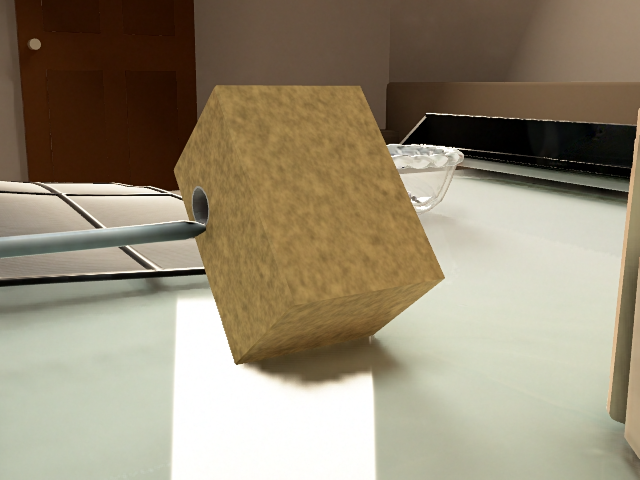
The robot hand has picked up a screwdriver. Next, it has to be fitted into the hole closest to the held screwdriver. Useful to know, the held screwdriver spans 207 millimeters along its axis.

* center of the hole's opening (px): (200, 206)
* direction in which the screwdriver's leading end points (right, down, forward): [0.86, -0.10, 0.51]
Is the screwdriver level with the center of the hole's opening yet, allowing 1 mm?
yes
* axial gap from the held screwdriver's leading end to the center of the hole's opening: 0.2 mm
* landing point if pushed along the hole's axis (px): (206, 227)
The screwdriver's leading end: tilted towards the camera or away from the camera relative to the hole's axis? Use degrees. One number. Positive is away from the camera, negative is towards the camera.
-2
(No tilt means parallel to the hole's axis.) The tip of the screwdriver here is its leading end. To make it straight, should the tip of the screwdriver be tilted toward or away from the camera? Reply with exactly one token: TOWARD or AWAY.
AWAY
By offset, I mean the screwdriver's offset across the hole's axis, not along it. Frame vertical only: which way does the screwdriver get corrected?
Toward the top
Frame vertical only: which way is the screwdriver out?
Toward the bottom
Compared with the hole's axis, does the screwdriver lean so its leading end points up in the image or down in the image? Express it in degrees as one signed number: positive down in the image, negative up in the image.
1
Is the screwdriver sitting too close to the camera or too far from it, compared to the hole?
Too close
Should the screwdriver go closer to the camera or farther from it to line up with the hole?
Farther
